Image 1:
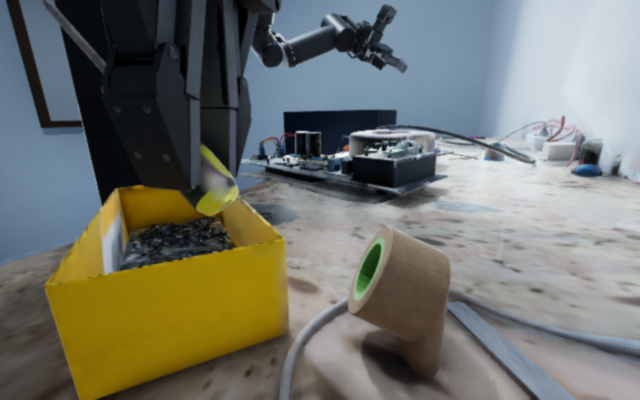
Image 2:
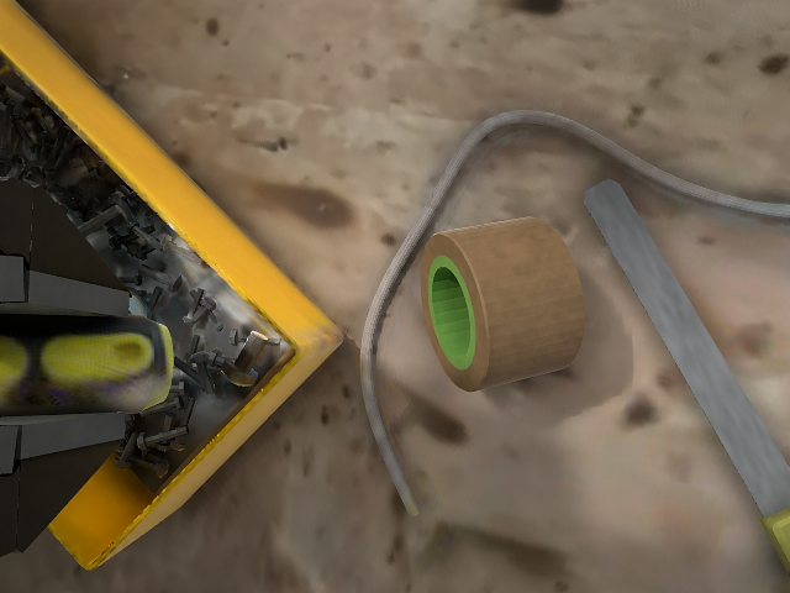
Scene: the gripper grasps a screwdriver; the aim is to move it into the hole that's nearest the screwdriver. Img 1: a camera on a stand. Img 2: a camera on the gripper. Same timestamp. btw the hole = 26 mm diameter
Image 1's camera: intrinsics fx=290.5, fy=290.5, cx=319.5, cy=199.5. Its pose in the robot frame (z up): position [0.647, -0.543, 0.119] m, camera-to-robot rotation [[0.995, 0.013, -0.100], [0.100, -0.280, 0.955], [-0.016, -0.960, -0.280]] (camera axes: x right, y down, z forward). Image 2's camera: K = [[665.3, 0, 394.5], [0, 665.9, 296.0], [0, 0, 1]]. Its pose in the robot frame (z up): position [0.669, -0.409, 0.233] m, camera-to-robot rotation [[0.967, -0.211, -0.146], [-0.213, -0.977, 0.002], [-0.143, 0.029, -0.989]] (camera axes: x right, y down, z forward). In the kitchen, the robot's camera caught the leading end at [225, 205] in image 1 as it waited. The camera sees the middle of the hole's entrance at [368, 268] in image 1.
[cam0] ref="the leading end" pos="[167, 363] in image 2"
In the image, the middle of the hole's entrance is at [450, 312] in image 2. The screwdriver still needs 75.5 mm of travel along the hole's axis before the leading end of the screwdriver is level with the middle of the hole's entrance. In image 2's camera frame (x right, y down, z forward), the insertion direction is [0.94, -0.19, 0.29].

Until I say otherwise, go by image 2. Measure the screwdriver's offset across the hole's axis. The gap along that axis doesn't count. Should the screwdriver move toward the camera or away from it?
toward
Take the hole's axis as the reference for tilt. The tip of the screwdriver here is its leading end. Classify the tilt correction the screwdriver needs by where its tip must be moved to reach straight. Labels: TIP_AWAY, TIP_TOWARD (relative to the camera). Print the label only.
TIP_TOWARD
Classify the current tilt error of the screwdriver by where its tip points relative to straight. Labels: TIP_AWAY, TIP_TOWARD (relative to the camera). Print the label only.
TIP_AWAY
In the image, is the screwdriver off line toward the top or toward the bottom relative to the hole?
Toward the top
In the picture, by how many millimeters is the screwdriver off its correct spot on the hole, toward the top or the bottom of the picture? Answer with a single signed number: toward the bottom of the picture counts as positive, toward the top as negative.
-2 mm
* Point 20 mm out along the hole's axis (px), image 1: [330, 250]
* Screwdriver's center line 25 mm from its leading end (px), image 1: [192, 168]
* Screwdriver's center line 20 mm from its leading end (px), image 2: [80, 364]
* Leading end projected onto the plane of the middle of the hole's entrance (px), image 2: [444, 305]
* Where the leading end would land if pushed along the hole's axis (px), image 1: [365, 271]
